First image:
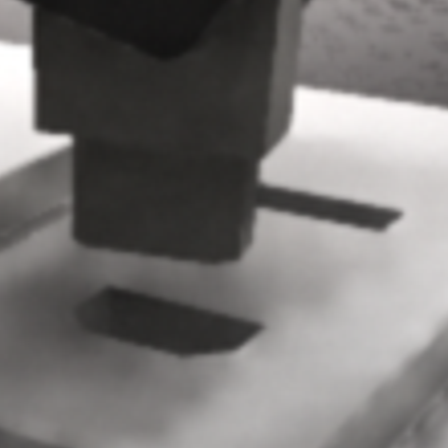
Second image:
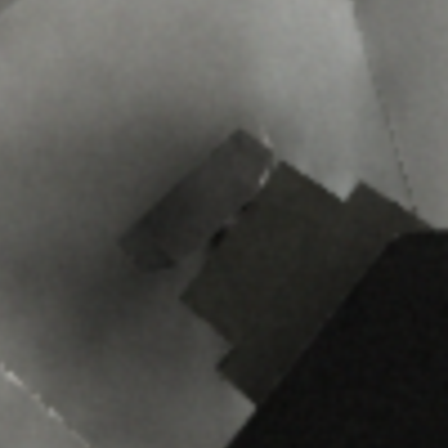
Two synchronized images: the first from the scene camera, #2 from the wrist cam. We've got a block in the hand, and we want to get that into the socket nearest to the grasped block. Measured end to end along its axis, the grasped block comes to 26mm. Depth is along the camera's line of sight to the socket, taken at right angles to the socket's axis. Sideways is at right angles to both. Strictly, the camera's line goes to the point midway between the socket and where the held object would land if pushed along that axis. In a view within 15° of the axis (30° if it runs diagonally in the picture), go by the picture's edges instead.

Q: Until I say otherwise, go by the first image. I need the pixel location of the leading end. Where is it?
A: (159, 243)
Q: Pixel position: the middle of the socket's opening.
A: (159, 322)
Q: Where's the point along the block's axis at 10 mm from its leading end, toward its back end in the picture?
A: (165, 133)
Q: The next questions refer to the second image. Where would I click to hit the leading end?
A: (251, 243)
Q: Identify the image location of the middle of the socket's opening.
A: (204, 203)
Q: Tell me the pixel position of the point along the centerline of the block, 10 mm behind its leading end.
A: (319, 295)
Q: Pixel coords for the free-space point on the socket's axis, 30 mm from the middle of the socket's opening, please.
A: (418, 379)
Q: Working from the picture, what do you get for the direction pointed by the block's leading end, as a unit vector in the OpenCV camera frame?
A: [-0.65, -0.44, 0.62]
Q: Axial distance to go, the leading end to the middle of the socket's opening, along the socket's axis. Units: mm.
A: 8 mm
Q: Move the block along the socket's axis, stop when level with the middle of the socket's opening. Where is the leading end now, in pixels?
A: (201, 202)
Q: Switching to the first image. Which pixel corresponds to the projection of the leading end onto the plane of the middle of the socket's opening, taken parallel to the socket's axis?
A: (159, 320)
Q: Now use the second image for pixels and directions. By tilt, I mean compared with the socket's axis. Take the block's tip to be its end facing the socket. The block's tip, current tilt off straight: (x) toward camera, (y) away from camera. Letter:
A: y
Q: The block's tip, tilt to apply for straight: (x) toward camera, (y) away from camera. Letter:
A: x
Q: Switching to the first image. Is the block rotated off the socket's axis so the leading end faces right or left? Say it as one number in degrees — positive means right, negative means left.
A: -3
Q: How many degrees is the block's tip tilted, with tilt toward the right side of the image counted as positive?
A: -3°
